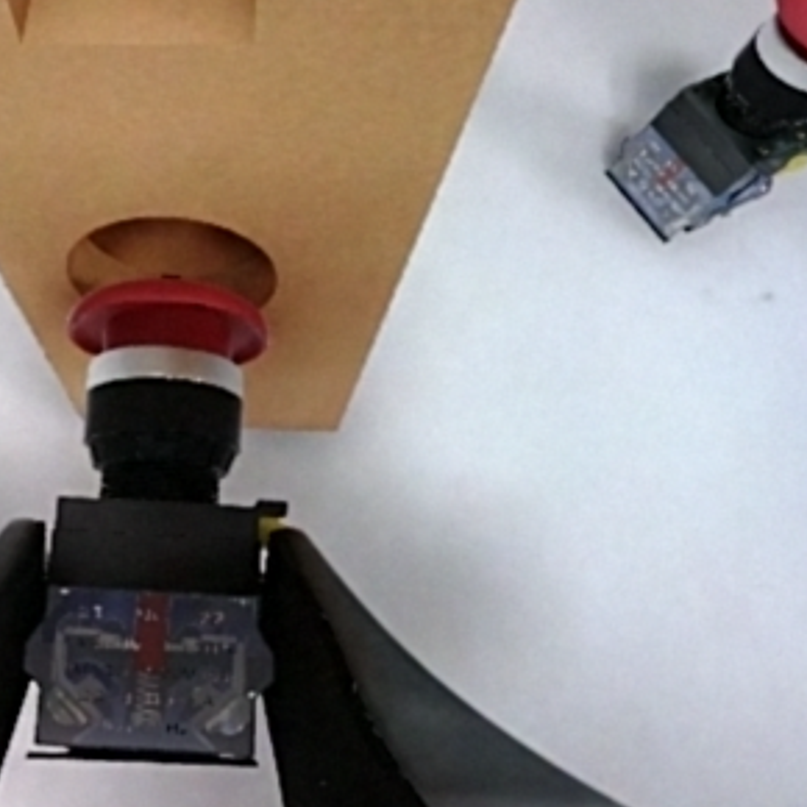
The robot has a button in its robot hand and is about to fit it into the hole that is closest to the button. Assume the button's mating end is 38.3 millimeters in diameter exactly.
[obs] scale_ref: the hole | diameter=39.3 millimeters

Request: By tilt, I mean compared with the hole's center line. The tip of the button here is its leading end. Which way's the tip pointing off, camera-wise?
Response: Toward the camera.
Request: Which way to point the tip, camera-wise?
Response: Away from the camera.
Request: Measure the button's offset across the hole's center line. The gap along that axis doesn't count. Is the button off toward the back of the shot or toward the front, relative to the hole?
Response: Toward the back
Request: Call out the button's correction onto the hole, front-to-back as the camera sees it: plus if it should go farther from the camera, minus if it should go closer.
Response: -5.2 mm
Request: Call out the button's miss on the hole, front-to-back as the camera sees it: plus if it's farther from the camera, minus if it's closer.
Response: +5.2 mm
